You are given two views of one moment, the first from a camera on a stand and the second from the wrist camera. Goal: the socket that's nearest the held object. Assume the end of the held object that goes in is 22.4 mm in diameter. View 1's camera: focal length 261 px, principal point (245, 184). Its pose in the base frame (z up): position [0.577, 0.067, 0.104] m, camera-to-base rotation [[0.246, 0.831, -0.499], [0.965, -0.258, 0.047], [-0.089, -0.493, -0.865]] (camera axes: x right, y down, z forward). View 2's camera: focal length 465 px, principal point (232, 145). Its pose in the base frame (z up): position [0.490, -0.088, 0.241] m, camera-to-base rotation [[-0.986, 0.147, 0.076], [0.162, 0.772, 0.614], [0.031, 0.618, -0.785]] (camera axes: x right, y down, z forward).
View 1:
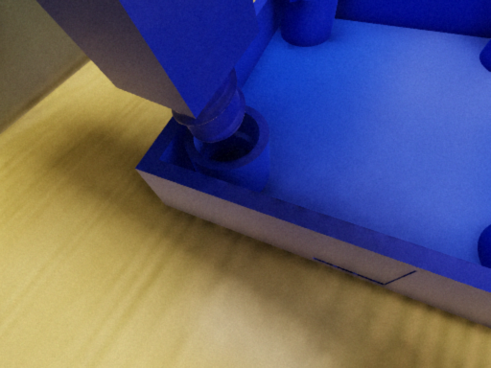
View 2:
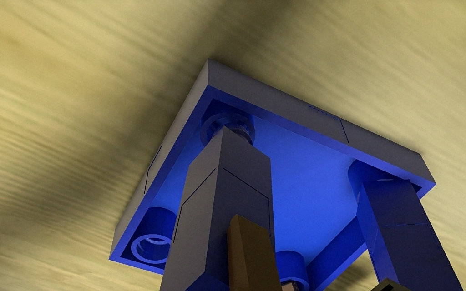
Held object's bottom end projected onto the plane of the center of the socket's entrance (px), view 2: (230, 131)
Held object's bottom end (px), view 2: (231, 138)

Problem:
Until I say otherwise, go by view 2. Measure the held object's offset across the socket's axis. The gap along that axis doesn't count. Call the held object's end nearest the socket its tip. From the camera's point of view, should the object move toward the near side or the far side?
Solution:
Toward the far side.

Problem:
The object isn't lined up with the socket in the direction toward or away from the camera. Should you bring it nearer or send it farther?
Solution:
Farther
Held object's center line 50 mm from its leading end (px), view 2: (226, 189)
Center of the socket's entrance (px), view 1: (226, 134)

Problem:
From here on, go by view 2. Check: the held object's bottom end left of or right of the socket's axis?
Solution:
Right
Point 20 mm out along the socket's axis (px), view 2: (228, 157)

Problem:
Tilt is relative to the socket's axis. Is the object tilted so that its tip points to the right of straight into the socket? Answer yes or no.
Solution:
yes

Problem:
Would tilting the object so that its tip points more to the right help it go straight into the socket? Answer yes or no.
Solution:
no
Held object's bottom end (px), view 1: (216, 119)

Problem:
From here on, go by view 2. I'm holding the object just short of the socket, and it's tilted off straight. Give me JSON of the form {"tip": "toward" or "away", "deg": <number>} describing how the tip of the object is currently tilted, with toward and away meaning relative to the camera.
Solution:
{"tip": "away", "deg": 9}

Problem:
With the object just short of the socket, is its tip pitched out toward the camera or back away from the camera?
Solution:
Back away from the camera
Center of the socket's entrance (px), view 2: (227, 135)
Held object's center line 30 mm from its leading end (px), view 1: (176, 44)
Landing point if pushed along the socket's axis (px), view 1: (220, 131)
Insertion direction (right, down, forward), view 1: [0.09, 0.49, 0.87]
